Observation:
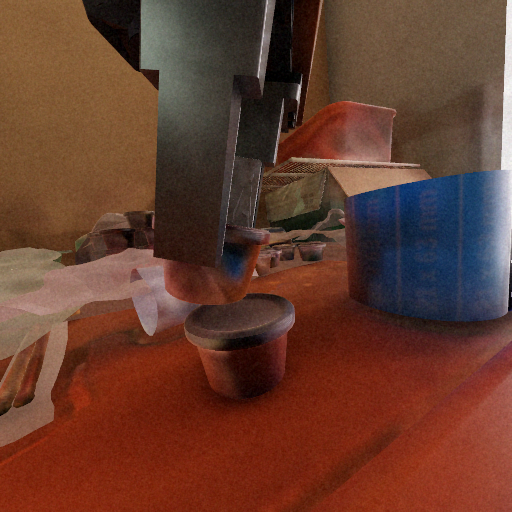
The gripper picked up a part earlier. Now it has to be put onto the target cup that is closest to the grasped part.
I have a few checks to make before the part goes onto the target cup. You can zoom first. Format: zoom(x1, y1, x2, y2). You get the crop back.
zoom(70, 130, 360, 420)
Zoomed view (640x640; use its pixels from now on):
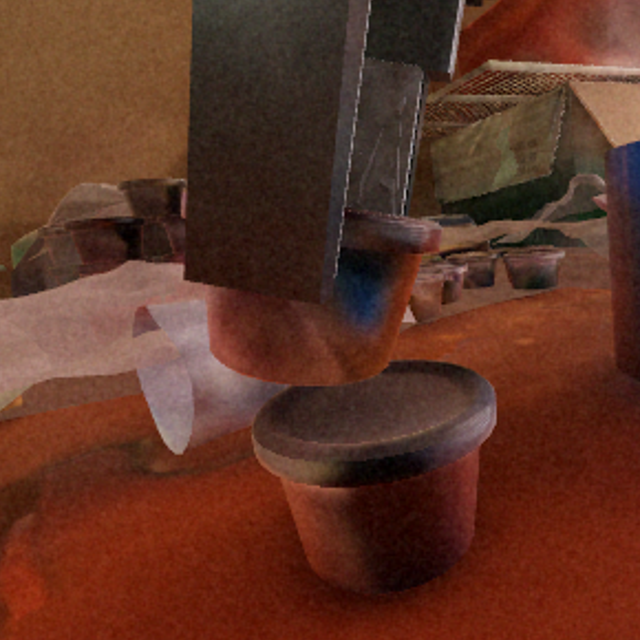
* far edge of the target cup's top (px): (363, 361)
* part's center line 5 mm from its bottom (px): (306, 326)
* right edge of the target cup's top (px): (487, 374)
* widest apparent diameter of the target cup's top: 246 px
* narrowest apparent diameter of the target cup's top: 91 px
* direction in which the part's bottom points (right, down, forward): [-0.15, 0.98, 0.14]
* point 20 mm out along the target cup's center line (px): (361, 280)
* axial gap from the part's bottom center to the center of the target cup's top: 8.1 mm
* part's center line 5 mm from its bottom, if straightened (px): (299, 325)
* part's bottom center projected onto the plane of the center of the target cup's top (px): (309, 398)

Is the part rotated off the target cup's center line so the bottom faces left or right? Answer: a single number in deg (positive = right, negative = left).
-14

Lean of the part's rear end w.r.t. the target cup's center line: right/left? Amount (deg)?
right, 14°

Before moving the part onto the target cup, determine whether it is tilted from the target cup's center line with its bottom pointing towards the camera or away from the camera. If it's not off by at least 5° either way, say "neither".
neither

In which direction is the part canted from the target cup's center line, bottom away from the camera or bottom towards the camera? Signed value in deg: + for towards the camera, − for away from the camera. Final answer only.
-4

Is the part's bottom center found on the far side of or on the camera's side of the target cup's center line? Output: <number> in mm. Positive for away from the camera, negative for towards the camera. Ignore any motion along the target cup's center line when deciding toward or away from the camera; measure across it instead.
3.1
